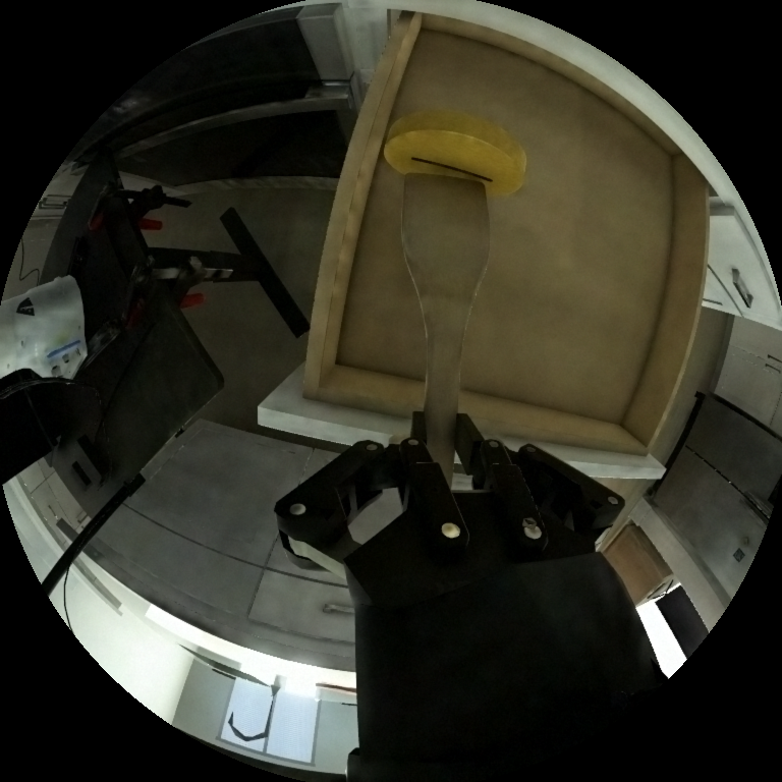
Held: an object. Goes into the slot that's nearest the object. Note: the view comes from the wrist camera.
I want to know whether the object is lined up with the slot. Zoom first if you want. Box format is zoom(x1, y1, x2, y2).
zoom(270, 90, 650, 470)
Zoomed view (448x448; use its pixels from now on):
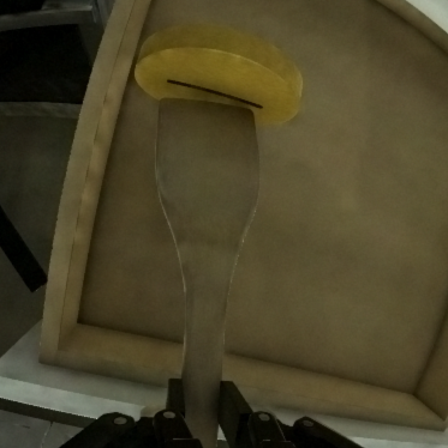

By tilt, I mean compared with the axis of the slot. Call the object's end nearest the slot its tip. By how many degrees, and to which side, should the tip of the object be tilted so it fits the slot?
10° to the right

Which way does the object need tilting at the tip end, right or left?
Right
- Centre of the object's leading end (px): x=207, y=101
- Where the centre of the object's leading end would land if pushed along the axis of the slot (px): x=209, y=93
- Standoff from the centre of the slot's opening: 6.6 mm

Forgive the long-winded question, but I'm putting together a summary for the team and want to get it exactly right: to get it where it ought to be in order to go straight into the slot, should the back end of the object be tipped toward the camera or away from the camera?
Away

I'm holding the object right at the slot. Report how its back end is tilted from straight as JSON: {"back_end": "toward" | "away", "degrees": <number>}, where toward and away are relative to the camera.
{"back_end": "toward", "degrees": 17}
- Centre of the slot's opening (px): x=216, y=92
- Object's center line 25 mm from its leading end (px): x=208, y=131
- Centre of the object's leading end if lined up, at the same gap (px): x=214, y=101

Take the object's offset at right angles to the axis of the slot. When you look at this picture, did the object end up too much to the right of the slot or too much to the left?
left

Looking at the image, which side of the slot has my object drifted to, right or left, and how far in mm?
Left, 4.0 mm

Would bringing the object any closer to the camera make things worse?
No
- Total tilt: 20°
